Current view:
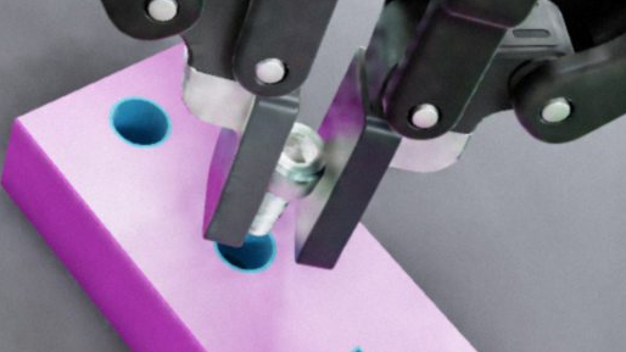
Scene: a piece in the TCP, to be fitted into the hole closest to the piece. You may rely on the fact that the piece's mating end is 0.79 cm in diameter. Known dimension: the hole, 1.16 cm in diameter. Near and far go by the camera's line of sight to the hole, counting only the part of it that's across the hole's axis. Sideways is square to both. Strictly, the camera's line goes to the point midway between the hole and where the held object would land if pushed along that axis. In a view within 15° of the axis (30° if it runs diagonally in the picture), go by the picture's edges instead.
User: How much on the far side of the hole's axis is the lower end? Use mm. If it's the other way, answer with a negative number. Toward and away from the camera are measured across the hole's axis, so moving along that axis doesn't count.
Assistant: 2.6
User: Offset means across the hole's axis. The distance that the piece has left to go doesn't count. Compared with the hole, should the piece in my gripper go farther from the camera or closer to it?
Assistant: It should go closer to the camera.
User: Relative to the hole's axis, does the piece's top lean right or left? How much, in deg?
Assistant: 0.5 degrees right
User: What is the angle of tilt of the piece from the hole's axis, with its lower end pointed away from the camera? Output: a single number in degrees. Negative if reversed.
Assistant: -0.5
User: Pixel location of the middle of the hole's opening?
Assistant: (244, 243)
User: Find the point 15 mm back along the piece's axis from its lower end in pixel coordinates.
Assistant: (281, 174)
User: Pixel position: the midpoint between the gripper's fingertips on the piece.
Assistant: (264, 218)
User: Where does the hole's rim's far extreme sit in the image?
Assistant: (256, 223)
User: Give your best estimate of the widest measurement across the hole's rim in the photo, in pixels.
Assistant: 60
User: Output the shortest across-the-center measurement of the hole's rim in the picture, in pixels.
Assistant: 48
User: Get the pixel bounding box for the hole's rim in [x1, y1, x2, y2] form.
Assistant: [216, 218, 273, 269]
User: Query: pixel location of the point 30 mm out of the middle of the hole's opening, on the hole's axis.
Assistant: (297, 156)
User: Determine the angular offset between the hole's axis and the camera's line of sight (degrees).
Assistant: 36.0
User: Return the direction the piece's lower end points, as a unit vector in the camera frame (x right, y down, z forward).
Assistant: [-0.31, 0.55, 0.78]
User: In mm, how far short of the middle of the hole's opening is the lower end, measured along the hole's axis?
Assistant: 5.5 mm
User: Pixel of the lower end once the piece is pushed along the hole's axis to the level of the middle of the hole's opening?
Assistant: (246, 232)
